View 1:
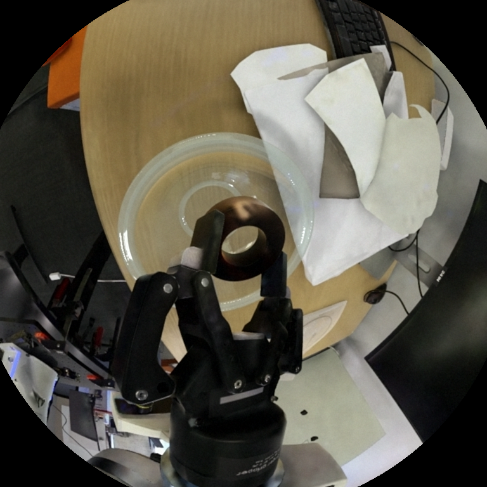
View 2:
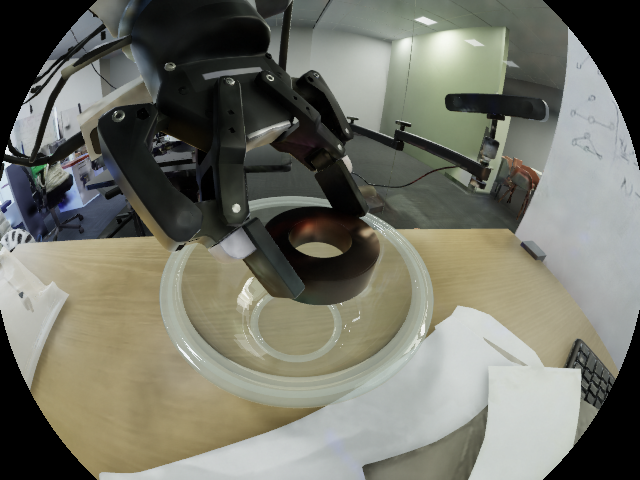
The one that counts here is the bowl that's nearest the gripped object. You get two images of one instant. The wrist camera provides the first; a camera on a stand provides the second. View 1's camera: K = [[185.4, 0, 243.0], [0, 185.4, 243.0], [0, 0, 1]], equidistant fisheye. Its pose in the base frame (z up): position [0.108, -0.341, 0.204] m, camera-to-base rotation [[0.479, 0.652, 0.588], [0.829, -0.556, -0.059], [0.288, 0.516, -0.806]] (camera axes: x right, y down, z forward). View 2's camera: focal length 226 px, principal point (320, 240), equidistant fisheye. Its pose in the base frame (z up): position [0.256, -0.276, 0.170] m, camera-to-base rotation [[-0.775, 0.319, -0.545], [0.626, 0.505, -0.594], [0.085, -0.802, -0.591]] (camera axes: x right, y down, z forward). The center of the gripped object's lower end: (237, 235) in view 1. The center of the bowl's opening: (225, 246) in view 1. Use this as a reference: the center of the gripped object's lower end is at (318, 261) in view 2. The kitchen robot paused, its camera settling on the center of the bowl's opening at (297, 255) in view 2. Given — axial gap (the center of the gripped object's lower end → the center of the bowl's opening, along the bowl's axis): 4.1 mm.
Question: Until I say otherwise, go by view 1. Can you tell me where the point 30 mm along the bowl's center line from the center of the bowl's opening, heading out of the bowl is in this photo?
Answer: (234, 268)
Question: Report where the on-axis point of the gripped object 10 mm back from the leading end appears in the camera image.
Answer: (241, 241)
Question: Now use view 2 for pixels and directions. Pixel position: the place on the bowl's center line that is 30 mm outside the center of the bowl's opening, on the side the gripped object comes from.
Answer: (298, 214)
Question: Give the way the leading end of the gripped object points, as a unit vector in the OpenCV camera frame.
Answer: [-0.08, 0.79, 0.61]
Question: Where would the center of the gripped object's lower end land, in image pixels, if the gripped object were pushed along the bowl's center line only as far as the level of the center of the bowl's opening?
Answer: (317, 266)
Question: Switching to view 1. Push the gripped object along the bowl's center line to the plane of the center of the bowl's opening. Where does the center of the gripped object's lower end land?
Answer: (236, 232)
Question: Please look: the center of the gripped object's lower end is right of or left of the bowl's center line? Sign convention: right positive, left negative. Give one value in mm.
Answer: 13.2
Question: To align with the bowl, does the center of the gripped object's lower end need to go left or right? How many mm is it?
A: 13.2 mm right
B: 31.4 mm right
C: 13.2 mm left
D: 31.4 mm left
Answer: C
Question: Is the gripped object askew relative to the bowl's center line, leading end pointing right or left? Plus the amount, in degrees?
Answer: 1° left
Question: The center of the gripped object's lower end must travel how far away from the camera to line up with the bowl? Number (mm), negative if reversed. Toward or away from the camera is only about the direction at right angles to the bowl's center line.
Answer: 7.6
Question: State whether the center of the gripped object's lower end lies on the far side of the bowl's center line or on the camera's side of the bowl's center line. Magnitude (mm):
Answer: 7.6 mm to the camera's side
